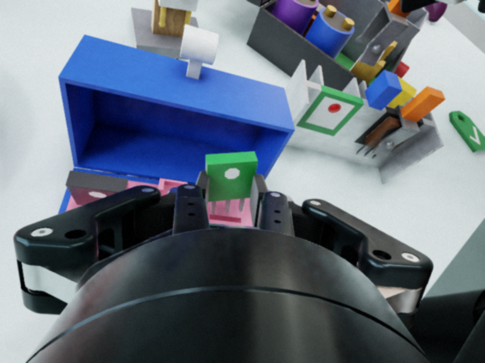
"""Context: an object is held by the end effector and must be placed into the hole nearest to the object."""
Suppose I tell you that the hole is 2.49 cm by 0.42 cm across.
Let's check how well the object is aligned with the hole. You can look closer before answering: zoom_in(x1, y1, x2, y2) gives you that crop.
zoom_in(180, 140, 300, 260)
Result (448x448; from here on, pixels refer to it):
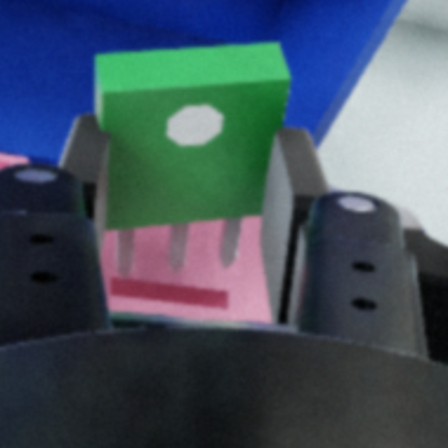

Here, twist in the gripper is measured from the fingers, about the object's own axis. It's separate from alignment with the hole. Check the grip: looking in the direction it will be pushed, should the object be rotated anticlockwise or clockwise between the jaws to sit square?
It should be rotated clockwise between the jaws.

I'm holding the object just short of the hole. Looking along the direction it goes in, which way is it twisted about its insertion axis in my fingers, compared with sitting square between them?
Counterclockwise

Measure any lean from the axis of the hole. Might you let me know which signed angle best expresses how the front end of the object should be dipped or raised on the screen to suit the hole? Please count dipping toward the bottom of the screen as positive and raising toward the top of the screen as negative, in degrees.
-13°

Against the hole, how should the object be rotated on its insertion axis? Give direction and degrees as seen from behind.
Clockwise 9°

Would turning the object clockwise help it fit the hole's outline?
Yes.

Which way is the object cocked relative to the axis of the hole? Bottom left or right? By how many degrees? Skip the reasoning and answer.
right, 13°

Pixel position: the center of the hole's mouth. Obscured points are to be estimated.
(170,293)

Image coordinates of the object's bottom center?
(175,271)

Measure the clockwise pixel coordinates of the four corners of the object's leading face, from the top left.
(118,273), (228,262), (230,269), (120,281)

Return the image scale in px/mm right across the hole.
4.8

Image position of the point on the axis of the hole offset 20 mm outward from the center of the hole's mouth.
(199,254)

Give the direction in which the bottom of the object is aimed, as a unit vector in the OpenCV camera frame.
[-0.09, 0.68, 0.72]

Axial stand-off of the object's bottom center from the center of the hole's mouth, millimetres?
11.0 mm

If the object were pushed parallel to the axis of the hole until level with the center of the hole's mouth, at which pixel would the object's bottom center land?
(160,292)

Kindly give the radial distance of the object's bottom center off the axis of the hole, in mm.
2.1 mm
